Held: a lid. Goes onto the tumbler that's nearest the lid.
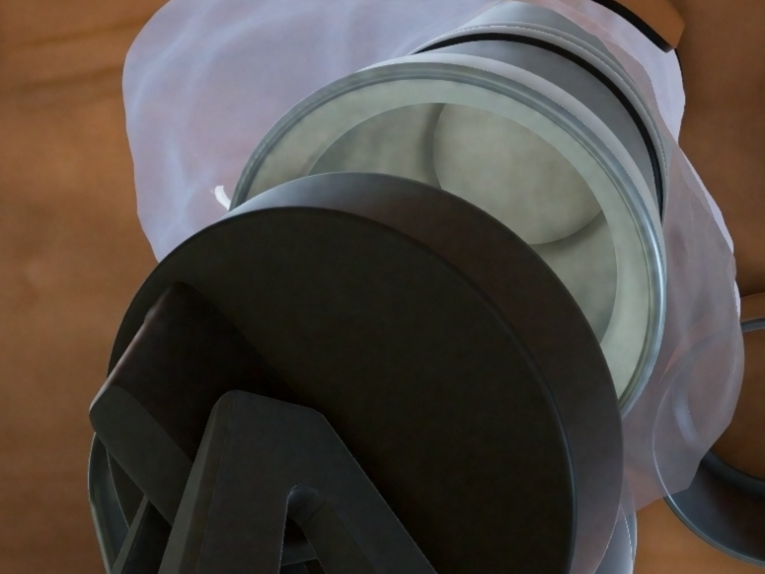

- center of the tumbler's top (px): (430, 290)
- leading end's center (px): (372, 422)
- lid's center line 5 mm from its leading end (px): (357, 435)
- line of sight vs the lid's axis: 34 degrees
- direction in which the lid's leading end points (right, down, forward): [0.40, -0.16, 0.90]
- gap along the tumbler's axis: 13 mm
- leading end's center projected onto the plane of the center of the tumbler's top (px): (398, 381)

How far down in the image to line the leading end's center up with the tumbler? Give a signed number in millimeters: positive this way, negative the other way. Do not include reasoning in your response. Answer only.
-16

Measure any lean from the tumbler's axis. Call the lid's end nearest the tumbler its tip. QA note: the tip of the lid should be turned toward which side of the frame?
Left

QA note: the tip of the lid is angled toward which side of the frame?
Right

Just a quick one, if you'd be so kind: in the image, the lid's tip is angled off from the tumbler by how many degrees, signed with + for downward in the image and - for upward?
+6°

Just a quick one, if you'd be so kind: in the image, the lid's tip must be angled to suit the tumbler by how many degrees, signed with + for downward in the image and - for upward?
-6°
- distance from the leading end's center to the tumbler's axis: 17 mm
